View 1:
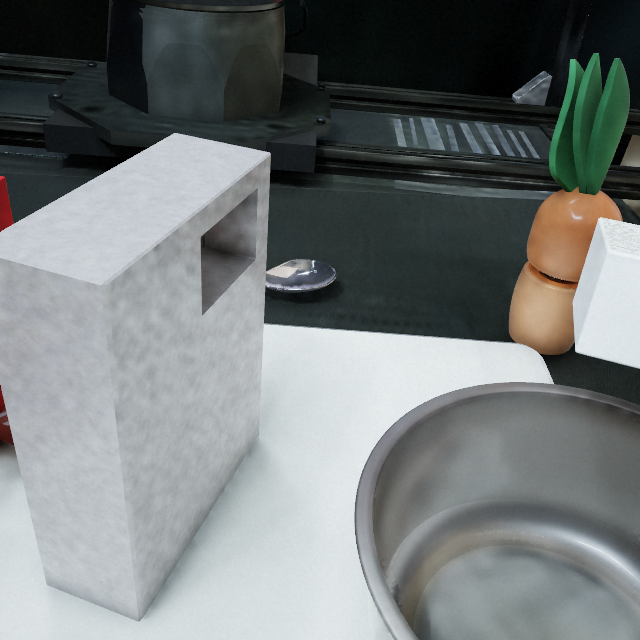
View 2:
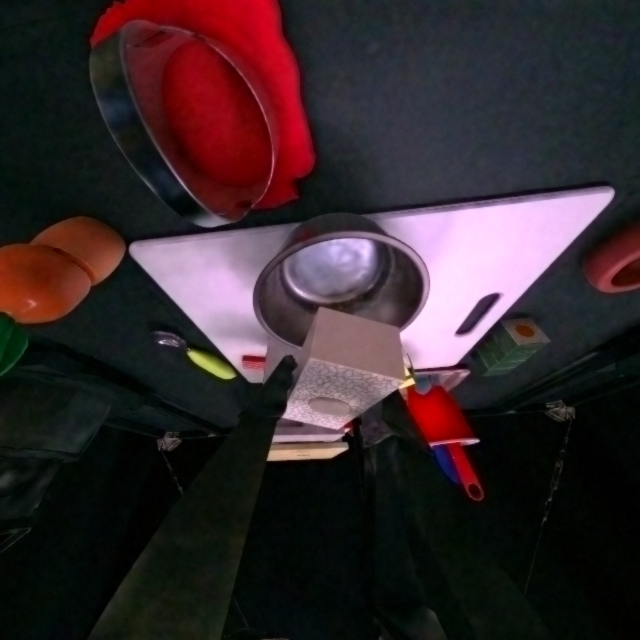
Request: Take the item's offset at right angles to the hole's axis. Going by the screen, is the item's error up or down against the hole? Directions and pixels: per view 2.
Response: The error is down on the screen.

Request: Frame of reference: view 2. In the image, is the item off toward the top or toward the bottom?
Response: Bottom

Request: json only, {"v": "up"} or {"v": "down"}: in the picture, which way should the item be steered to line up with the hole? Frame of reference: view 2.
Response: {"v": "up"}

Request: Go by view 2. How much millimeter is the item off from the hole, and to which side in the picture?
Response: 6 mm to the right

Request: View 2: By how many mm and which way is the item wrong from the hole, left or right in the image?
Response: 6 mm right

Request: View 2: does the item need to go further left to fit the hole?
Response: yes

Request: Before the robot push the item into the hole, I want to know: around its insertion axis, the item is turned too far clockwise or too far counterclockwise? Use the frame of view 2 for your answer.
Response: Too far clockwise
